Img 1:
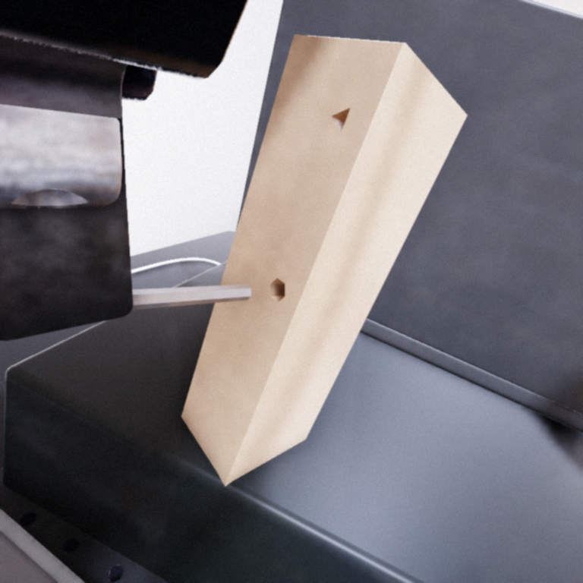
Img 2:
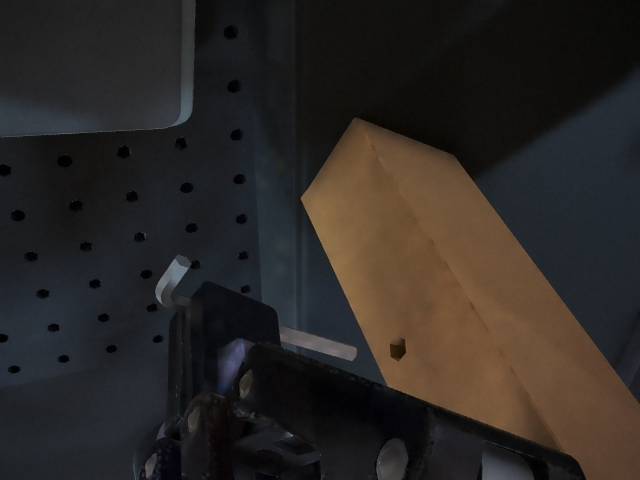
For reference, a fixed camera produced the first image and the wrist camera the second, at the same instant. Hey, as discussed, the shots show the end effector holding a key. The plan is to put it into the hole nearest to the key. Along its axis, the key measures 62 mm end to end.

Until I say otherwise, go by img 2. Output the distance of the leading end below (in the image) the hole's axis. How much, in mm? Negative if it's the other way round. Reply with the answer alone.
3.6
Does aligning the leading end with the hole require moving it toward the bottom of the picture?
No
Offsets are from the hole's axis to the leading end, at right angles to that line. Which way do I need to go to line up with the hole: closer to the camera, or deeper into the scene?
Closer to the camera.
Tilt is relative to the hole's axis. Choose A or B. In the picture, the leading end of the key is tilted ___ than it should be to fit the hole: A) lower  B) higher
A
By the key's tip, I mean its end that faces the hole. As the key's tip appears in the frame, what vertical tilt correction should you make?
Tip tilted up
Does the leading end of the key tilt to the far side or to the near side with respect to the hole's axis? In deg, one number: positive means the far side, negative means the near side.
1
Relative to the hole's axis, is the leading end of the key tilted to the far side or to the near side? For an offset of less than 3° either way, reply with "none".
none
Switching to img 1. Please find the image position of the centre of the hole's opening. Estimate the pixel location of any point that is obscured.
(277, 290)
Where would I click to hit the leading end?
(247, 292)
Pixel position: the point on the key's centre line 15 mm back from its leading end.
(196, 295)
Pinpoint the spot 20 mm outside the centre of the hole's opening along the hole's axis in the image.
(225, 293)
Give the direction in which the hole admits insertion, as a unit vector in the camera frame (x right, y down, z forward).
[0.68, -0.04, 0.73]
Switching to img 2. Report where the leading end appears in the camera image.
(352, 353)
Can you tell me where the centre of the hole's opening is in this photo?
(397, 348)
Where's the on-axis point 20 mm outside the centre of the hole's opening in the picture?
(342, 338)
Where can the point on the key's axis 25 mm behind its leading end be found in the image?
(279, 331)
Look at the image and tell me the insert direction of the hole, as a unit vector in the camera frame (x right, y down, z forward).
[0.81, 0.21, 0.55]
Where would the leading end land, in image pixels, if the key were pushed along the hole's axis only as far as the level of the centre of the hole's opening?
(394, 360)
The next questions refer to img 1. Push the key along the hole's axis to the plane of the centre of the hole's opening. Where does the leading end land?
(285, 290)
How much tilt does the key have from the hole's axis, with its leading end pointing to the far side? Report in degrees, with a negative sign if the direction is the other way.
-6
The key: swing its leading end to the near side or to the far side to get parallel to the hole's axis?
Far side
